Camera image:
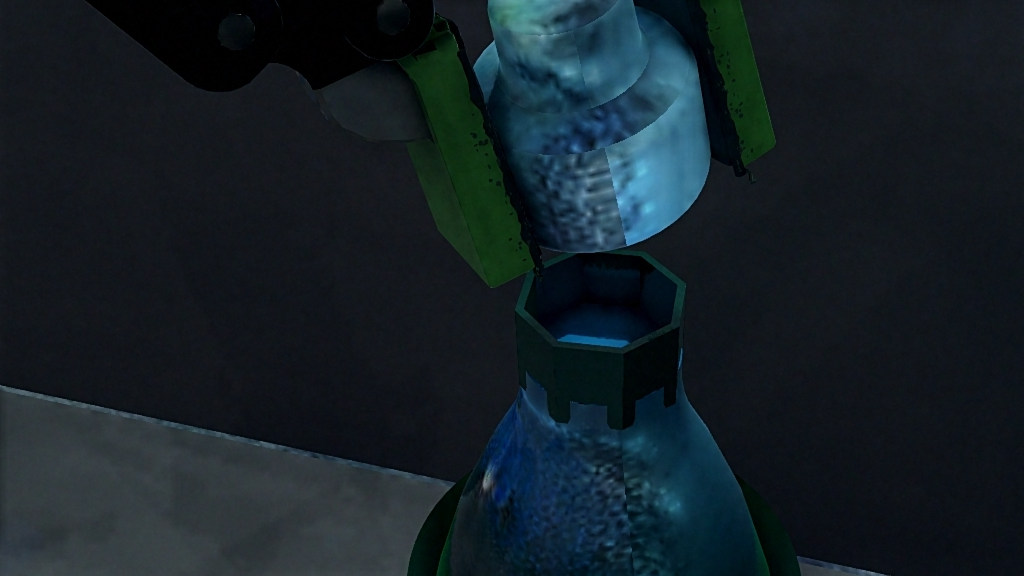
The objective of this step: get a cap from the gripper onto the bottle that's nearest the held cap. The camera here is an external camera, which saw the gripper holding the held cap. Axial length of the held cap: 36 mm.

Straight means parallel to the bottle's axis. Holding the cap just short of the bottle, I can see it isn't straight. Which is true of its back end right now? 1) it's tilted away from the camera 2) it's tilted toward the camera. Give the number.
2
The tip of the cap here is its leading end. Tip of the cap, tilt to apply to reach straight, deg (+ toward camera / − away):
12.6°
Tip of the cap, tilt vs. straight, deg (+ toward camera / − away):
-12.6°
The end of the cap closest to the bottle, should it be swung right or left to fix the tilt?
It should be swung left.
